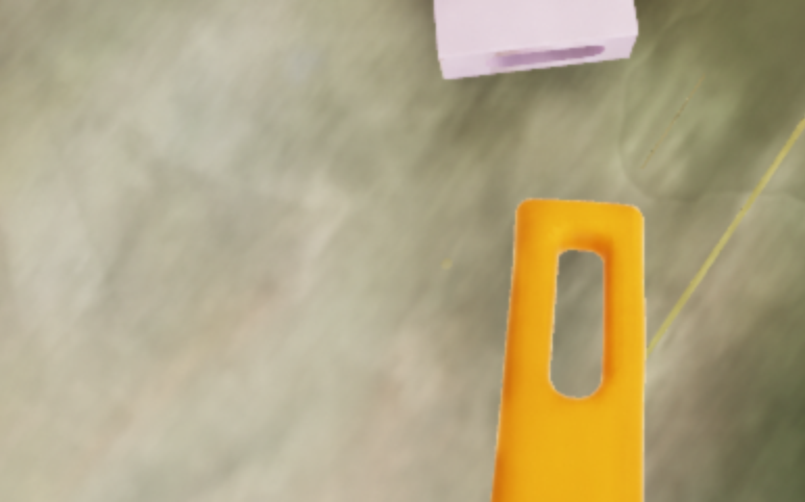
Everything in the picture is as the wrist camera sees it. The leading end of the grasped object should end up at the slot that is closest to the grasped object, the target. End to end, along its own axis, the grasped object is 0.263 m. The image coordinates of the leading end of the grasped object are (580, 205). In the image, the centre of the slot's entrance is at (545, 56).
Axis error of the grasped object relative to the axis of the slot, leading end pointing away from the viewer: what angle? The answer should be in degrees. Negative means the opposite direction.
30.6
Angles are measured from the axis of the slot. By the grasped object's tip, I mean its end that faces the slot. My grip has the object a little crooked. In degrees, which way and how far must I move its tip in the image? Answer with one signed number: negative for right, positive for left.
8.3°
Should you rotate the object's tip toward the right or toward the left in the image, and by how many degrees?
Toward the left, 8.3°
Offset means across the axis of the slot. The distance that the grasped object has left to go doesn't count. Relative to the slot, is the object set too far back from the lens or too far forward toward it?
Too far forward toward the lens, 3.9 mm.
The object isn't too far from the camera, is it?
No, it isn't.
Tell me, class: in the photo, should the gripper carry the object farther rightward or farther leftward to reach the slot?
It should carry it farther leftward.
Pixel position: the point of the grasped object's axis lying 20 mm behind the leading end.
(575, 314)
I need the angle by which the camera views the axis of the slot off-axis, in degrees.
74.9°
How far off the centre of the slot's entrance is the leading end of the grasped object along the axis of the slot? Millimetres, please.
27.2 mm
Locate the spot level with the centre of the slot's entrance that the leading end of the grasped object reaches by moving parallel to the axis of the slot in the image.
(559, 48)
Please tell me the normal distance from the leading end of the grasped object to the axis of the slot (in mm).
4.8 mm
